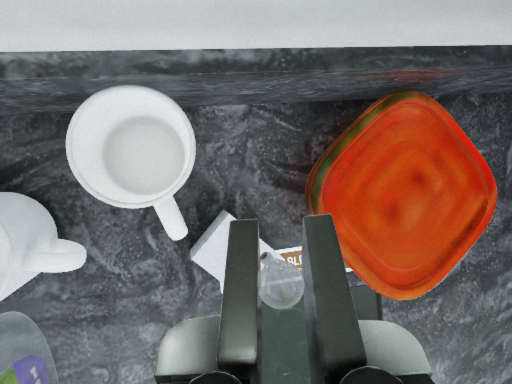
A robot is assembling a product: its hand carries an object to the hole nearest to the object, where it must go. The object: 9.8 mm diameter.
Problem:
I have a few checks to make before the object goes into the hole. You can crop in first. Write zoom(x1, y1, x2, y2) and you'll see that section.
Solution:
zoom(230, 240, 330, 340)
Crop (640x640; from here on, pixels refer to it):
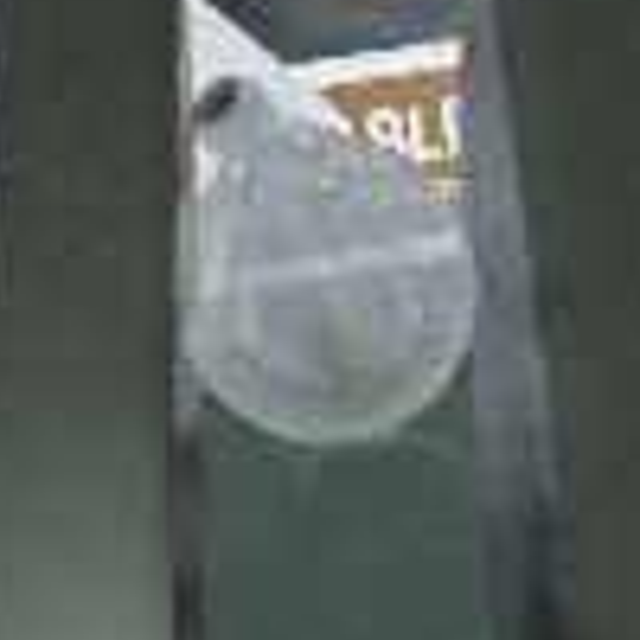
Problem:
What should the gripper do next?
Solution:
Swing the object's tail end 14° right and 12° toward the bottom of the picture, pivoting on its leading end. Then push it straight in.
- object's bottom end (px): [271, 153]
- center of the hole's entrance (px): [233, 117]
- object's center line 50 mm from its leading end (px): [275, 163]
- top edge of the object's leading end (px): [271, 112]
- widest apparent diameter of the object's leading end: 82 px
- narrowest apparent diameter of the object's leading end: 80 px
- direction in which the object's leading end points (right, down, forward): [0.04, 0.18, 0.98]
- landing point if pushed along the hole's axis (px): [232, 119]
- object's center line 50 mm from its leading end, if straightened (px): [398, 265]
